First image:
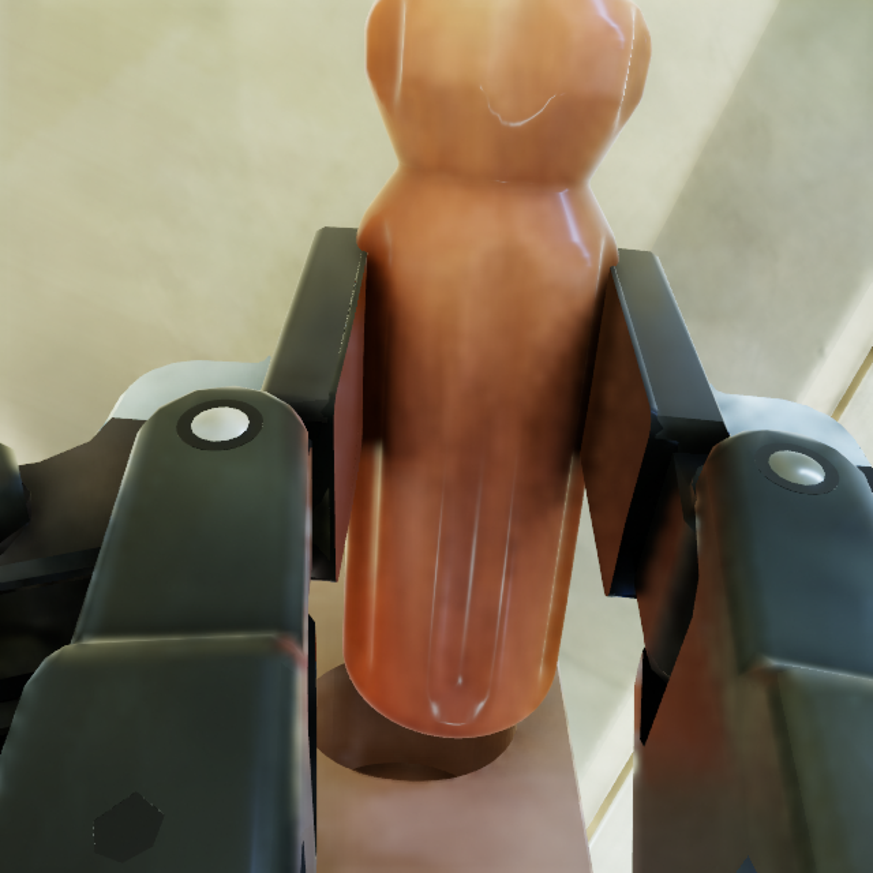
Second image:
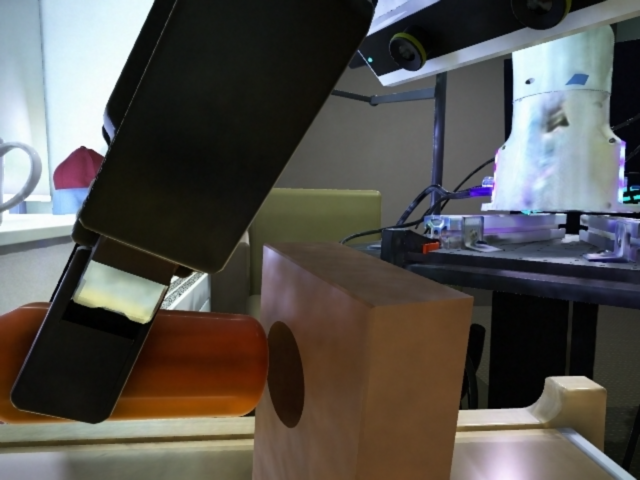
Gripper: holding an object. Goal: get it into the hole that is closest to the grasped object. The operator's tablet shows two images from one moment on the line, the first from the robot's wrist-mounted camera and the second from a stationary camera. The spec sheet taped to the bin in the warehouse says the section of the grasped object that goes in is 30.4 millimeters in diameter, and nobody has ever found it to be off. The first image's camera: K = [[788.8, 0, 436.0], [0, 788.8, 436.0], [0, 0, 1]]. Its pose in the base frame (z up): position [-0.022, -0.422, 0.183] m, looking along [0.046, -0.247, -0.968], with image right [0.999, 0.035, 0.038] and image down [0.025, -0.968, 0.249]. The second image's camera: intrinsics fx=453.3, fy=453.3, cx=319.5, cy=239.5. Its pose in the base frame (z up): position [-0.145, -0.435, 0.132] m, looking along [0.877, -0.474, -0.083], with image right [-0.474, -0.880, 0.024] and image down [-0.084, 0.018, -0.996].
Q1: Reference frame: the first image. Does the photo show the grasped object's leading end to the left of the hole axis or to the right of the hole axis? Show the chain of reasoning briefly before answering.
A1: Leading end at (447, 675), hole at (408, 709)
Gap along the axis ≈ 7.2 mm
Pushed straight in, it lands at (444, 719)
Its miss has a component of 35.9 px to the right
Scale that way ≈ 6.75 px/mm
Offset = 35.9 / 6.75 = 5.3 mm
Answer: Right
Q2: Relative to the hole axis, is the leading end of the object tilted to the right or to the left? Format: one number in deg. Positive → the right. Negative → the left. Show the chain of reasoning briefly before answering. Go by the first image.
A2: Leading end at (447, 675)
50 mm back along its center line: (481, 344)
If it were straight, that would be at (474, 330)
The difference has a component of 5.8 px to the right
At about 8.05 px/mm, that's 5.8 / 8.05 = 0.7 mm
Its back end leans asin(0.7 / 50) = 1° that way, so its leading end points to the left
Answer: -1
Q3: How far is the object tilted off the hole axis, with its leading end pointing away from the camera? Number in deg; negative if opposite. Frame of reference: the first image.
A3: 9
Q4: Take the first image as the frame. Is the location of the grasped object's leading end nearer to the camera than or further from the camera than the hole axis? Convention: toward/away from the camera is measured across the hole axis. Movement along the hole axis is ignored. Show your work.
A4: The first image: leading end at (447, 675), hole at (408, 709)
The second image: leading end at (255, 363), hole at (283, 373)
Let g be the gap along the axis, d the offset away from the first image's camera, and s the offset to the right in the first image
s ≈ 5.3 mm
In the first image it looks 4.9 mm out along the axis: 0.84 g + 0.55 d - 0.01 s = 4.9
In the second image it looks -4.0 mm across the axis (down is positive): 0.89 d - 0.45 s = -4.0
Solving: g = 7.1 mm, d = -1.8 mm
Answer: Nearer
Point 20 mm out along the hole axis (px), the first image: (416, 586)
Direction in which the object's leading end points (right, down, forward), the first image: [-0.07, 0.91, 0.40]
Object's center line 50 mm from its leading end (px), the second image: (77, 359)
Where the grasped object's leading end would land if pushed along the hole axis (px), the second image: (277, 360)
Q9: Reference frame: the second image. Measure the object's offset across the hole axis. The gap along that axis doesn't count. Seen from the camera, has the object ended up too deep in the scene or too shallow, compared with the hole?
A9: Too deep
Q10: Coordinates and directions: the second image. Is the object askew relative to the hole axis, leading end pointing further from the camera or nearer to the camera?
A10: Further
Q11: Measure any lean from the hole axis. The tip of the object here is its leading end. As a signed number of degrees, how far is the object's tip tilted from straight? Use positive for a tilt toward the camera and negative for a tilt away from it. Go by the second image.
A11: -3°
